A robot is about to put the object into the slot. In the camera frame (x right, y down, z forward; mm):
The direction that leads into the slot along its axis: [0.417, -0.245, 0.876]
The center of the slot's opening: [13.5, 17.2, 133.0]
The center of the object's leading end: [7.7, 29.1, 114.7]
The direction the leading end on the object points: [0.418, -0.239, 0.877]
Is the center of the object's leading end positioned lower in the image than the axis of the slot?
Yes
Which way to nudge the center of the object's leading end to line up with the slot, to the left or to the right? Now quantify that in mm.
Left, 3.4 mm
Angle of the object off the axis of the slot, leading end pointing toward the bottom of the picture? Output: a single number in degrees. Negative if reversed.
0.3
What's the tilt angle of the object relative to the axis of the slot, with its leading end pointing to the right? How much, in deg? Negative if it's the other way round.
0.1
